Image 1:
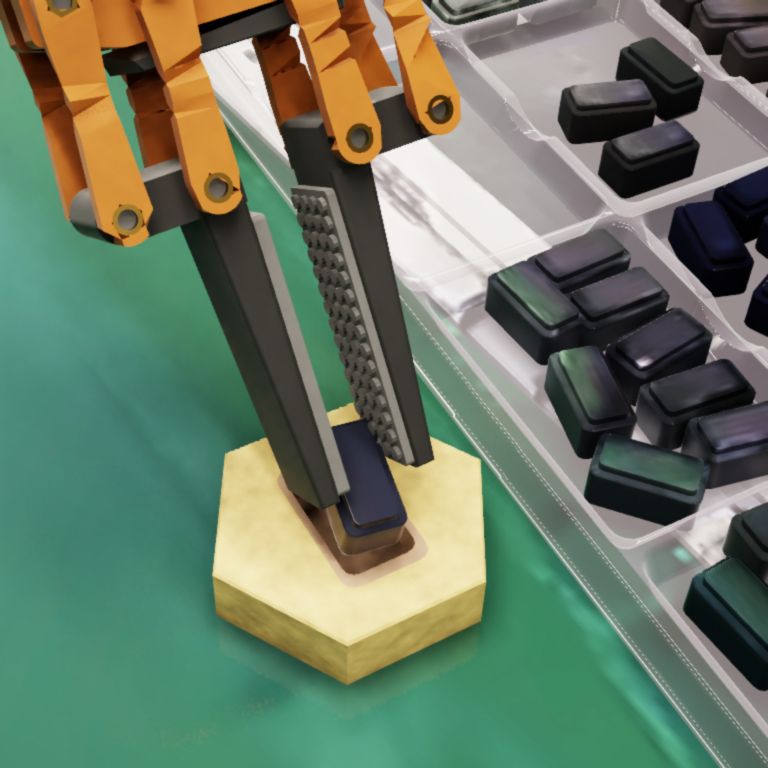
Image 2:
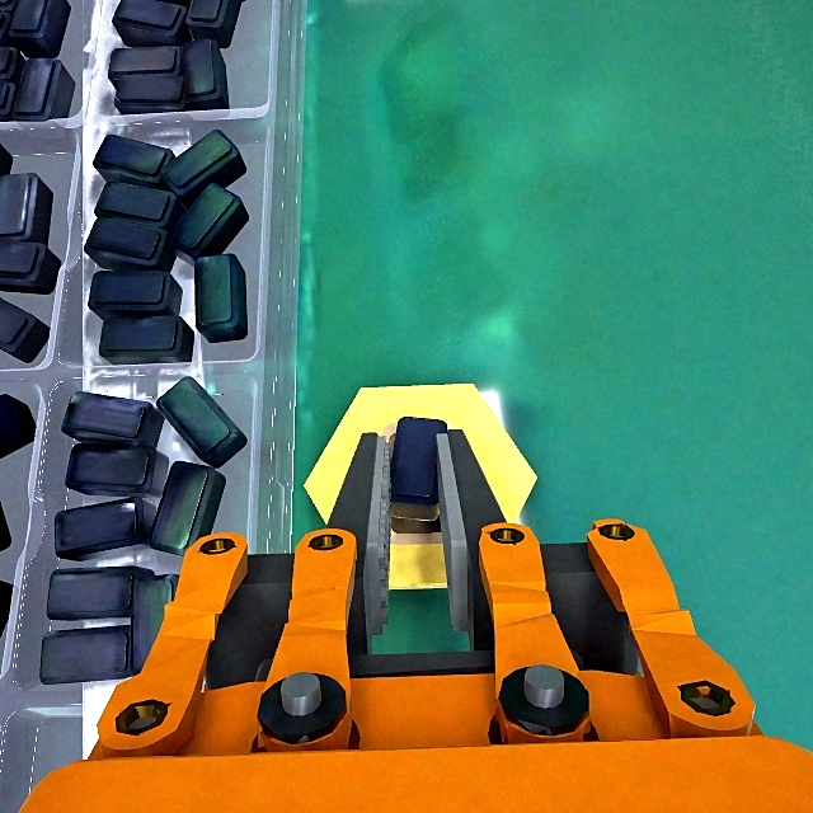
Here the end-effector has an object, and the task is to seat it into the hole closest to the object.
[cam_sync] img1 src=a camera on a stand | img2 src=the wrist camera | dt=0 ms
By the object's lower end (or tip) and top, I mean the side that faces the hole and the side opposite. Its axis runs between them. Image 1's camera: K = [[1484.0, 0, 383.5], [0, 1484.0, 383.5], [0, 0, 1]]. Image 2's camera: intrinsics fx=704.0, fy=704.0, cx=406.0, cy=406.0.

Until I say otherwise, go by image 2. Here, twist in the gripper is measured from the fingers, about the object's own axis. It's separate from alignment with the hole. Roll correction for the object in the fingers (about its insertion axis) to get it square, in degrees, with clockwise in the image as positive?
-9°
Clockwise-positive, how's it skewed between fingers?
+9°
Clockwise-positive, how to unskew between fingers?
-9°
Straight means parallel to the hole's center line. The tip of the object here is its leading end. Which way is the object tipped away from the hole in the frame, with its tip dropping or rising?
dropping
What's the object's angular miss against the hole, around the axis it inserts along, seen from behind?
9 degrees clockwise
